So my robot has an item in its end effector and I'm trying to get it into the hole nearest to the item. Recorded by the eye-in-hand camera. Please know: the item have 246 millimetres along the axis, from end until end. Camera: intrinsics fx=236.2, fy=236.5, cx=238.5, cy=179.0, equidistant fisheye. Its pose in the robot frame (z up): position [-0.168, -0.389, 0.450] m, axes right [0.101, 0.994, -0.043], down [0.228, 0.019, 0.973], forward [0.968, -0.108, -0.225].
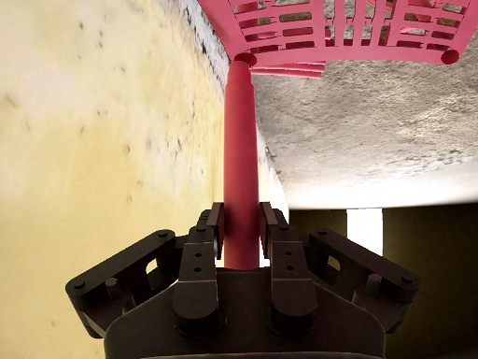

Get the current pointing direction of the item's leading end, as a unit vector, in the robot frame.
[0.03, -0.06, -1.00]

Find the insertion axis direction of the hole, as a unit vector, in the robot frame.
[0.00, 0.00, -1.00]

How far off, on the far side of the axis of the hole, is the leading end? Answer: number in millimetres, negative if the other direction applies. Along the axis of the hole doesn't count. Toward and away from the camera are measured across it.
-1.7

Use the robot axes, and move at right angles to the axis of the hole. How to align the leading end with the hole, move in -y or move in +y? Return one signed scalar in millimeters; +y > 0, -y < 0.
5.2

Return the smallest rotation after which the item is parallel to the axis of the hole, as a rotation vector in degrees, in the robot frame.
[3, 2, 0]

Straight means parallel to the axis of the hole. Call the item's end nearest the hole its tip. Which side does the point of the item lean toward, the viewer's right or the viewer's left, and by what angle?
The viewer's left, 3°

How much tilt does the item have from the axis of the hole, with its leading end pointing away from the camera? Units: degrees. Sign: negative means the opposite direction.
2

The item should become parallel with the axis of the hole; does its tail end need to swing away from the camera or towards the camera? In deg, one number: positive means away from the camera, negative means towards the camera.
2

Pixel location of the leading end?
(238, 67)

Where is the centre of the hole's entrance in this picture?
(245, 60)

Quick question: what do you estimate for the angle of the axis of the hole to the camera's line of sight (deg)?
48°

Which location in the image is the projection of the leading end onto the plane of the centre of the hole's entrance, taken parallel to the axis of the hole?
(239, 58)

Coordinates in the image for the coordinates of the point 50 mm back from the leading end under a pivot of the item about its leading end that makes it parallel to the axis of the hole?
(236, 115)
